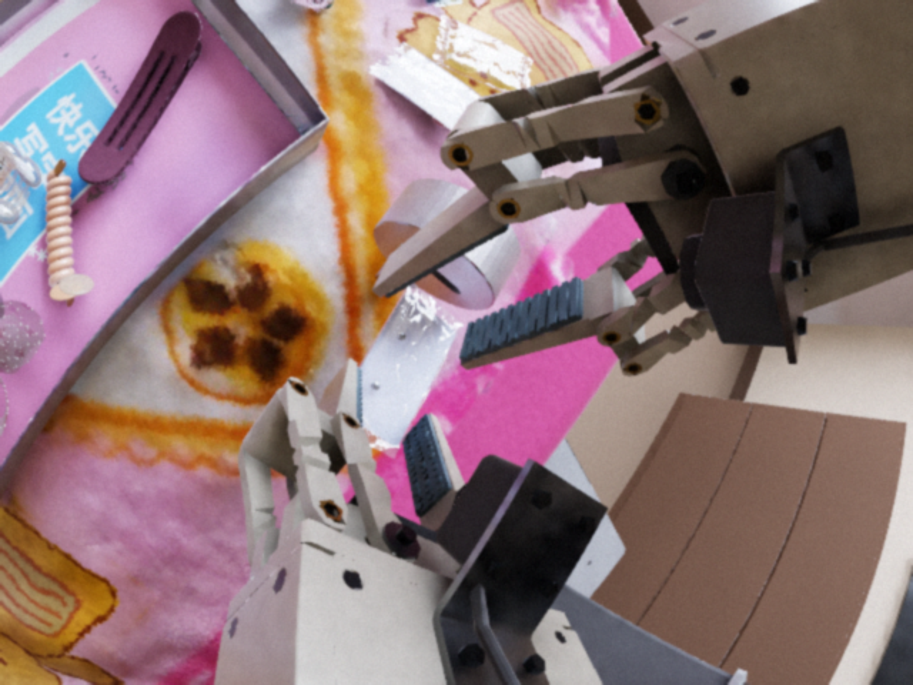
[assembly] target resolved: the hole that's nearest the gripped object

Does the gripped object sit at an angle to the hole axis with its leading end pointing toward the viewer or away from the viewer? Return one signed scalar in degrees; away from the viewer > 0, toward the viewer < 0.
10
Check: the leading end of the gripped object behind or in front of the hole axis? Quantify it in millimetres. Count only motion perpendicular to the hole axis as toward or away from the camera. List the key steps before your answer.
Leading end at (438, 302), hole at (431, 269)
Gap along the axis ≈ 5.9 mm
Pushed straight in, it lands at (444, 293)
Its miss has a component of 13.3 px away from the viewer
Scale that way ≈ 0.69 px/mm
Offset = 13.3 / 0.69 = 19.3 mm
Answer: Behind, 19.3 mm
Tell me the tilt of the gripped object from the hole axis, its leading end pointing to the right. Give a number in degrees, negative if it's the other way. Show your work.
Leading end at (438, 302)
50 mm back along its center line: (391, 384)
If it were straight, that would be at (386, 385)
The difference has a component of 3.6 px to the right
At about 2.07 px/mm, that's 3.6 / 2.07 = 1.7 mm
Its back end leans asin(1.7 / 50) = 2° that way, so its leading end points to the left
Answer: -2
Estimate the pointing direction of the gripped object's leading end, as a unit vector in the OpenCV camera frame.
[0.42, -0.81, 0.40]
